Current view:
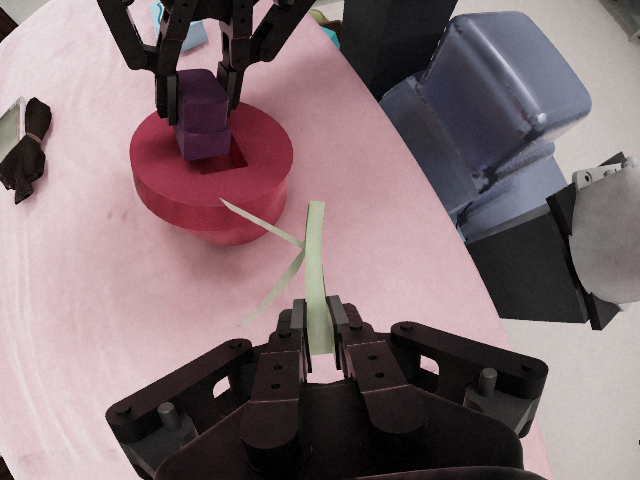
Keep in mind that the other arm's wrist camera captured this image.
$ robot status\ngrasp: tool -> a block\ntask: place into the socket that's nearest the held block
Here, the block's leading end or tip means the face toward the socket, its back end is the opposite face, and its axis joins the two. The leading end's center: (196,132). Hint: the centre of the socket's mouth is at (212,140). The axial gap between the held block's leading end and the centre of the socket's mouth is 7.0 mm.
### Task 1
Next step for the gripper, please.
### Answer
Tilt the block's back end 6° towards the camera, pivoting on its leading end. Move the block 12 mm right. Then slide it straight in.
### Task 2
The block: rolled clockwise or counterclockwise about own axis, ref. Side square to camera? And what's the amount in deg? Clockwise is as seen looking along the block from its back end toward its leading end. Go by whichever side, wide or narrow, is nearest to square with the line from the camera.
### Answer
counterclockwise, 14°
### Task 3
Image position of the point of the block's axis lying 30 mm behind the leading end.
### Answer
(198,96)
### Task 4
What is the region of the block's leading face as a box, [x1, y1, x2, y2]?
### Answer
[169, 110, 229, 161]
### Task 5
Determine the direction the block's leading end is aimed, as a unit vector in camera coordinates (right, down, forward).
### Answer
[-0.27, 0.62, 0.74]
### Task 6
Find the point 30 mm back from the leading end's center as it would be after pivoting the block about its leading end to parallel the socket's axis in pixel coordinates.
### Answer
(199,98)
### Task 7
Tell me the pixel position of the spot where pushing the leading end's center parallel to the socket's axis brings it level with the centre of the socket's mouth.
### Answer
(196,140)
